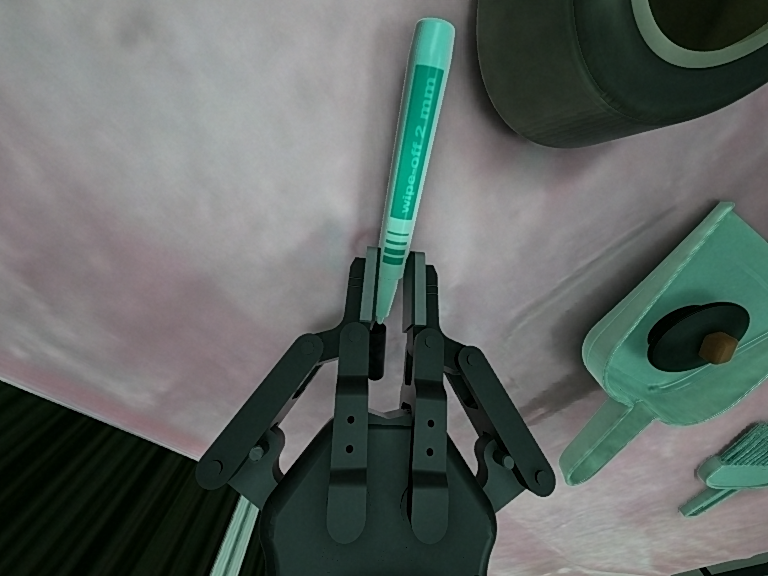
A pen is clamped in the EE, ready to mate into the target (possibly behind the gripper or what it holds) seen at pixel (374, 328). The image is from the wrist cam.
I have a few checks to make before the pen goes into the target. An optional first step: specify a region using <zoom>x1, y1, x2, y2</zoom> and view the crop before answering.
<zoom>330, 260, 430, 360</zoom>
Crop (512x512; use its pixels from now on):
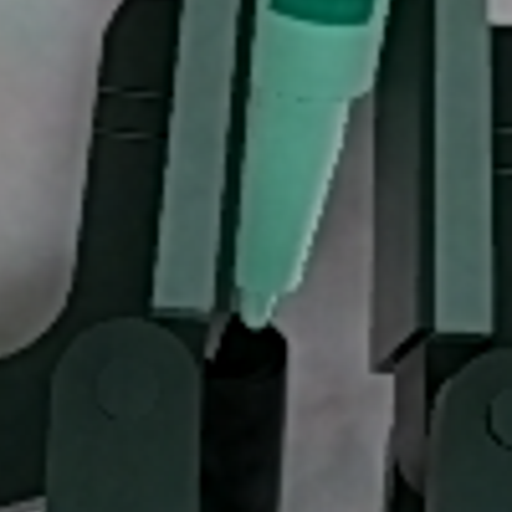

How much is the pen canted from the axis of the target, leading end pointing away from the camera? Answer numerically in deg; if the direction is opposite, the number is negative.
+3

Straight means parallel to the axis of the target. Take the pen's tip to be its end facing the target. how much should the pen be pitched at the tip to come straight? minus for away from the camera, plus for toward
+3°

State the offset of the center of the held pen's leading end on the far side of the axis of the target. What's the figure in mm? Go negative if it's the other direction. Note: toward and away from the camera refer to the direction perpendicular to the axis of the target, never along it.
-3.5

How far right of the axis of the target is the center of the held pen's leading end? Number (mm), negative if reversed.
+3.4

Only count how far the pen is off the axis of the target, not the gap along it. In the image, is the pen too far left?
No

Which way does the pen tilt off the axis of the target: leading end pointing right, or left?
left

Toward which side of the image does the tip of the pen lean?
Left
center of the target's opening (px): [226, 349]
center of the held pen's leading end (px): [253, 323]
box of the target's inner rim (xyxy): [179, 321, 273, 379]
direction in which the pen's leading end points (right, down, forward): [-0.16, 0.85, 0.51]
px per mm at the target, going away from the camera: 4.8
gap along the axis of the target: 6.6 mm
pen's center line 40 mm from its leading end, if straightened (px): [252, 29]
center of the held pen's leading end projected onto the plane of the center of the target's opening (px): [253, 365]
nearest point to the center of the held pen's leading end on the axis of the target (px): [225, 307]
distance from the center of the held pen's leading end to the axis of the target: 4.9 mm
